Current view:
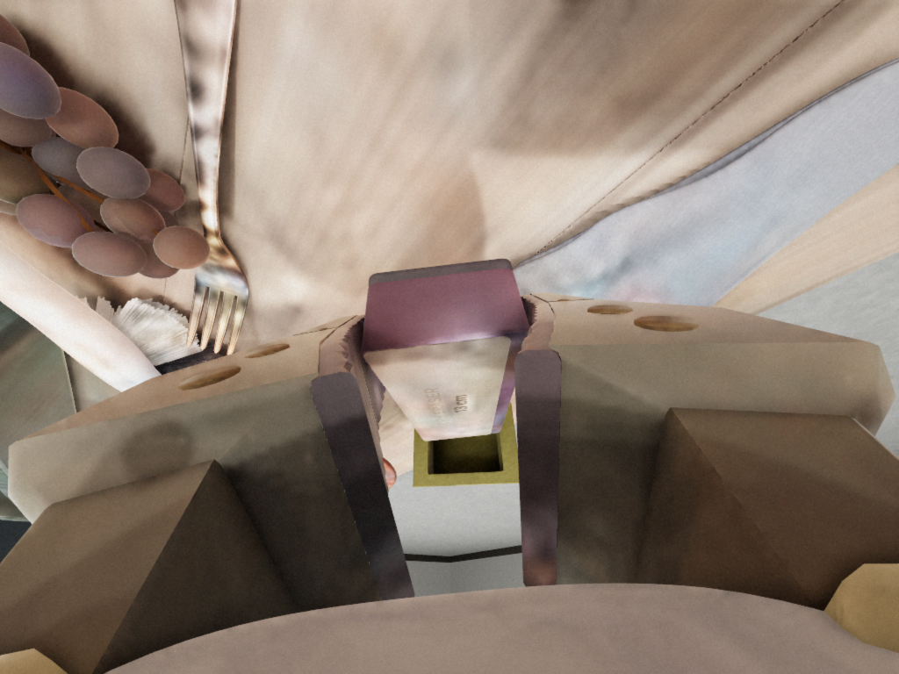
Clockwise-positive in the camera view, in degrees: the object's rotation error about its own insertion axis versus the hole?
-3°

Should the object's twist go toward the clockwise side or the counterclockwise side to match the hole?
clockwise

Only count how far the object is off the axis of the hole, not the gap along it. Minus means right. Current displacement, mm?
2 mm

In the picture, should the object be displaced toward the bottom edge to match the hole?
Yes

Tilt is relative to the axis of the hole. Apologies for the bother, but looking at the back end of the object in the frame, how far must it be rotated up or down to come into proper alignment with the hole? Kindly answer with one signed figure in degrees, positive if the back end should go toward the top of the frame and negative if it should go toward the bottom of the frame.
-6°

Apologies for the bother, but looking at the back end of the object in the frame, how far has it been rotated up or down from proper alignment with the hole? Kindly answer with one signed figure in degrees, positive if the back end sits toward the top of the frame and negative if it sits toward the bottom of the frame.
+6°

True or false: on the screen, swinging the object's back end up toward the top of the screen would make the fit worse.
True
